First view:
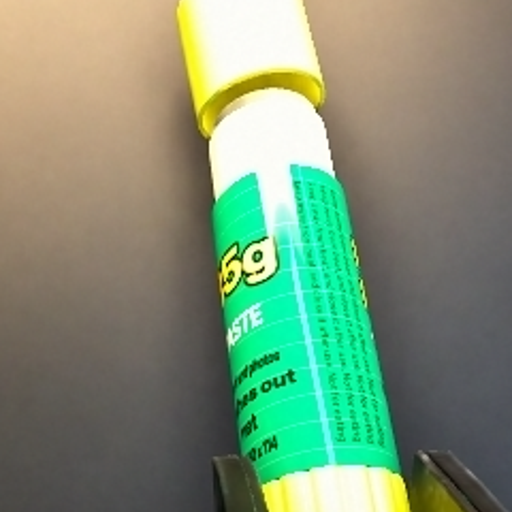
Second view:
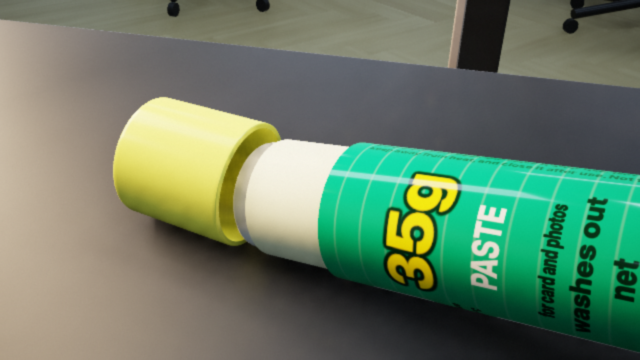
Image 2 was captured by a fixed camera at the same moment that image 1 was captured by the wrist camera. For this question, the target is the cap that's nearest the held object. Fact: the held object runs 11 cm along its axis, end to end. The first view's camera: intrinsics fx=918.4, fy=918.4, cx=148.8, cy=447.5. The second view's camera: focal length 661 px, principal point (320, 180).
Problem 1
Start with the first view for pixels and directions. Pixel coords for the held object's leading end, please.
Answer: (264, 127)
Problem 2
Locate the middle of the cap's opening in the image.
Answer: (261, 110)
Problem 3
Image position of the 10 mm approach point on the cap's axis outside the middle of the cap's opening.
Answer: (269, 148)
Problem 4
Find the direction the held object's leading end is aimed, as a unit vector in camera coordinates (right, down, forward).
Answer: [-0.07, -0.90, 0.43]
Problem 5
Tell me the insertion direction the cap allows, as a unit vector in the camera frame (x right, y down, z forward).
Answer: [-0.17, -0.96, 0.24]
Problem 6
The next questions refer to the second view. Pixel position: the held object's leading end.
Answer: (266, 194)
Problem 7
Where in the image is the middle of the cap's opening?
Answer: (252, 185)
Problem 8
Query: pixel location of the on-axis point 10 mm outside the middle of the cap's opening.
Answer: (289, 196)
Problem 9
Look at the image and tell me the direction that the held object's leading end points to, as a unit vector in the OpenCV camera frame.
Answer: [-0.83, -0.13, 0.54]
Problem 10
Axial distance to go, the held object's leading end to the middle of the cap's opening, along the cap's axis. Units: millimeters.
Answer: 3.7 mm
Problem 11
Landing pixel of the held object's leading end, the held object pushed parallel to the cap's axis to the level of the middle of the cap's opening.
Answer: (252, 190)
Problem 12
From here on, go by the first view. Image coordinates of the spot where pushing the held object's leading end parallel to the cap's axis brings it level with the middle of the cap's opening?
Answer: (261, 114)
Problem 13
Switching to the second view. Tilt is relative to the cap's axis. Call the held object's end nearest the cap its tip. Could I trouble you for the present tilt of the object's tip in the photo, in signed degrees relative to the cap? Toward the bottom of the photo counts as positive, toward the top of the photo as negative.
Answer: +6°
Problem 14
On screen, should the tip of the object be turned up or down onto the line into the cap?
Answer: up
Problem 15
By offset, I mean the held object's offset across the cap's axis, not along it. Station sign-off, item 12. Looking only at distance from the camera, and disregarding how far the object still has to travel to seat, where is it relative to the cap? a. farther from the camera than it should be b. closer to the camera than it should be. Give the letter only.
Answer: a
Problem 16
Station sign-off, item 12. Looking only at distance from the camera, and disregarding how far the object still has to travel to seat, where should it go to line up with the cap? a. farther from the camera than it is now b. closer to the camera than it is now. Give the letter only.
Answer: b
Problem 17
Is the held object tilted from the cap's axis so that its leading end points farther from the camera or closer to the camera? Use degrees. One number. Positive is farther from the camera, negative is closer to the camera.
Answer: 11
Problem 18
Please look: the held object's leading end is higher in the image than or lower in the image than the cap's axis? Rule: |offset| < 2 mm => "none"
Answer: none
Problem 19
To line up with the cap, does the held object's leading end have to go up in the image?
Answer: yes
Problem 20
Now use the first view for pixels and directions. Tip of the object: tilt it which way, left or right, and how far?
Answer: 3° to the left
